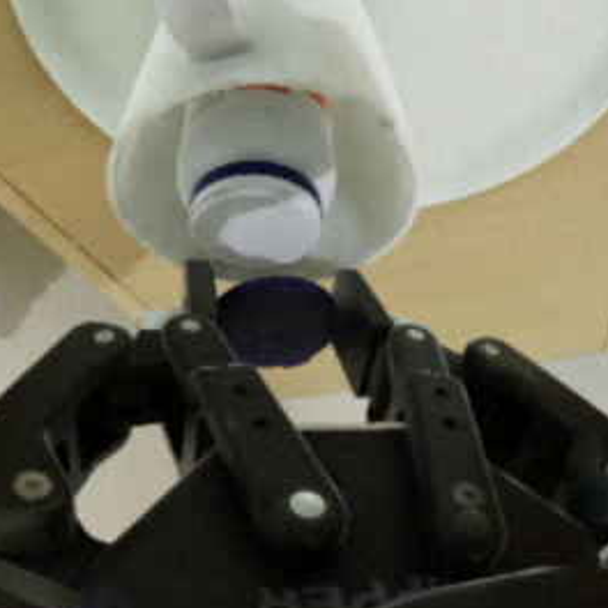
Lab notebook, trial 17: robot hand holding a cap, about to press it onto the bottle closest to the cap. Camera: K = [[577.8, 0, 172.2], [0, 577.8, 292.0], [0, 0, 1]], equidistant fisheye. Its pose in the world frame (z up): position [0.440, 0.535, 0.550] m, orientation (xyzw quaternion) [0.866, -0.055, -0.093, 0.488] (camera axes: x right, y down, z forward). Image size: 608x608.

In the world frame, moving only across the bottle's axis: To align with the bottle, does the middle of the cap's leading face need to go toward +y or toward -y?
+y
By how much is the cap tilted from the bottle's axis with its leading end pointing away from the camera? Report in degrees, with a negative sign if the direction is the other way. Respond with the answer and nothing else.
9
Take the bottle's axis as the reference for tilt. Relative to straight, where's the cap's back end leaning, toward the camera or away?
It's leaning toward the camera.
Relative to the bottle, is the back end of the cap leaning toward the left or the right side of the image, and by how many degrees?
Toward the right side, 6 degrees
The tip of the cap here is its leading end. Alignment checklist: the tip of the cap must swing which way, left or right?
right
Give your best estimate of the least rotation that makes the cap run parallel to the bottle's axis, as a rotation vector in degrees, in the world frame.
[9, -7, 0]
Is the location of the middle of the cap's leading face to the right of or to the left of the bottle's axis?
right
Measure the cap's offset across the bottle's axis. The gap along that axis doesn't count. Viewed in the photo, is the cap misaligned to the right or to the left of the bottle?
Right
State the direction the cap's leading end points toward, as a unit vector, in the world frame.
[-0.12, -0.15, -0.98]
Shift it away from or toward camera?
Toward
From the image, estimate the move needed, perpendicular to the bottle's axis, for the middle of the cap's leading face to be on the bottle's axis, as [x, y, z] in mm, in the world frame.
[-4.9, 17.5, 0.0]
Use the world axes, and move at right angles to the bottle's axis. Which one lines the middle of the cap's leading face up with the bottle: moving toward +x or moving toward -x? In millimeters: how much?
-x, 4.9 mm
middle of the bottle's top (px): [254, 236]
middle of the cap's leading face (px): [273, 321]
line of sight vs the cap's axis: 53 degrees
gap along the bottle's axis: 17.6 mm
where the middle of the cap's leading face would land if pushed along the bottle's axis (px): [274, 270]
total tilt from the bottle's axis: 11 degrees
